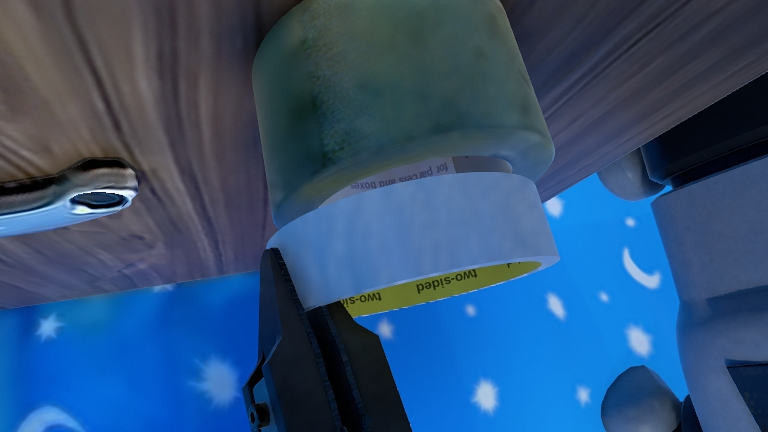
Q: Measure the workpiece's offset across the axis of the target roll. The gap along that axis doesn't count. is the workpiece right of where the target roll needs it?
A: no
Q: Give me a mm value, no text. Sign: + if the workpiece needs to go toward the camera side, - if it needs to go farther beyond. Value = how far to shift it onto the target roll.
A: -23
